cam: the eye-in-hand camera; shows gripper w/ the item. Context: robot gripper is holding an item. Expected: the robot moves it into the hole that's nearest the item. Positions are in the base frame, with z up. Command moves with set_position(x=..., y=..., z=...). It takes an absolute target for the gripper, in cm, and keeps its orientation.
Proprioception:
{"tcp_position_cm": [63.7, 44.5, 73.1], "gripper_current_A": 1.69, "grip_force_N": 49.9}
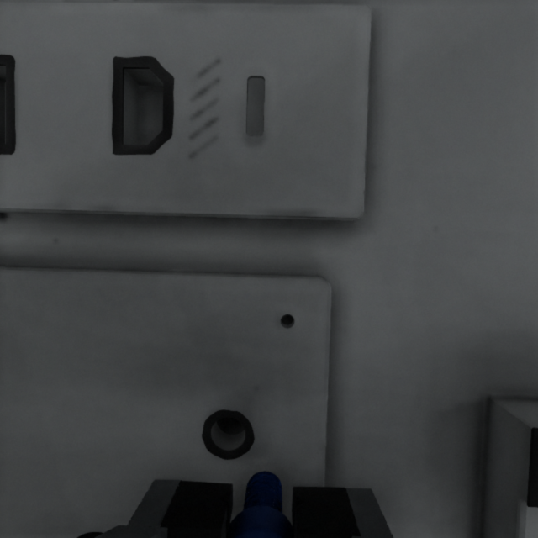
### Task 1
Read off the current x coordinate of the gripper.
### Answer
63.7
